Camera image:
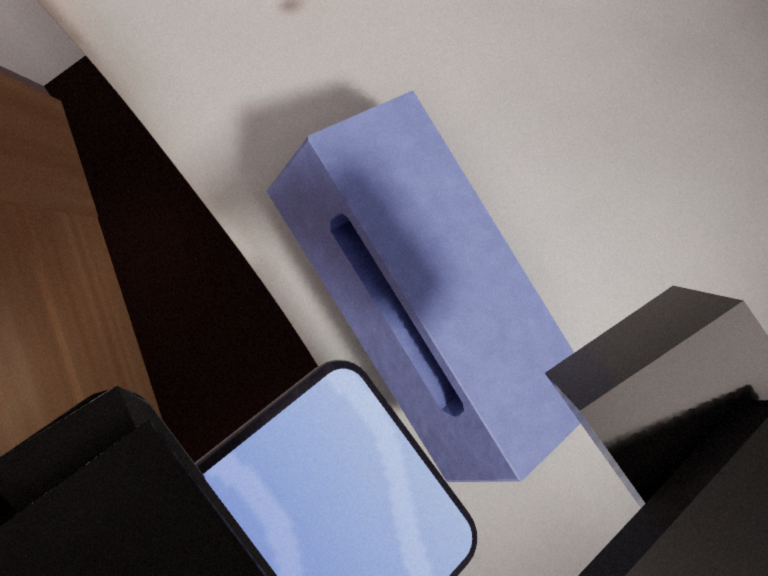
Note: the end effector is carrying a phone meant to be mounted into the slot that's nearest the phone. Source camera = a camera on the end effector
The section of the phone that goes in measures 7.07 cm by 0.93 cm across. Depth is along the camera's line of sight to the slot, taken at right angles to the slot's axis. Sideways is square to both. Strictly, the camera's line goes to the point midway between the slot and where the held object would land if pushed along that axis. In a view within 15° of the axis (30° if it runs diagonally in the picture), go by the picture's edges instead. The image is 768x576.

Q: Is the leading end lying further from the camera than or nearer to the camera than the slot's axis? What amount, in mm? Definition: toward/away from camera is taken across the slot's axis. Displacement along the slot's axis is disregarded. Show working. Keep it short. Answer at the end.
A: Leading end at (416, 444), slot at (396, 316)
Gap along the axis ≈ 22.9 mm
Pushed straight in, it lands at (468, 400)
Its miss has a component of 8.0 px nearer to the camera
Scale that way ≈ 1.63 px/mm
Offset = 8.0 / 1.63 = 4.9 mm
So: Nearer, 4.9 mm
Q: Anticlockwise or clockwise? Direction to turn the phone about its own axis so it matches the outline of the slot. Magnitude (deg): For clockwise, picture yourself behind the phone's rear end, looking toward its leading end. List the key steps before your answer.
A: Across its leading end, its midline runs from (355, 360) to (476, 526)
Matched to the slot, that would run from (356, 360) to (475, 526)
So it's rolled about 1° anticlockwise
So: Clockwise, 1 degree
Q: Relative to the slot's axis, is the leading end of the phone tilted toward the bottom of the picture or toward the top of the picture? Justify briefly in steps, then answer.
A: Leading end at (416, 444)
30 mm back along its center line: (339, 515)
If it were straight, that would be at (337, 509)
The difference has a component of 7.1 px toward the bottom of the picture
At about 3.82 px/mm, that's 7.1 / 3.82 = 1.9 mm
Its rear end leans asin(1.9 / 30) = 4° that way, so its leading end points toward the top of the picture
So: Up
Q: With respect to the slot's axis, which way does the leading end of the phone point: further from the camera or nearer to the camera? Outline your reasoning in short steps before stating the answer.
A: If it were straight, the phone would be seen about 65° from end-on
It's seen about 69° from end-on
Its rear end leans 69 - 65 = 4° further from the camera, so its leading end points nearer to the camera
So: Nearer
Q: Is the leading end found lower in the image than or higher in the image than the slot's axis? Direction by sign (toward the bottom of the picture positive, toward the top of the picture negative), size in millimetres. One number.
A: 34.5
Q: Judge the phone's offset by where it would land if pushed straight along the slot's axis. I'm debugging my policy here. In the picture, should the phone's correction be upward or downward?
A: Upward
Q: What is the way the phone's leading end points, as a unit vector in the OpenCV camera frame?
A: [0.71, -0.53, 0.46]
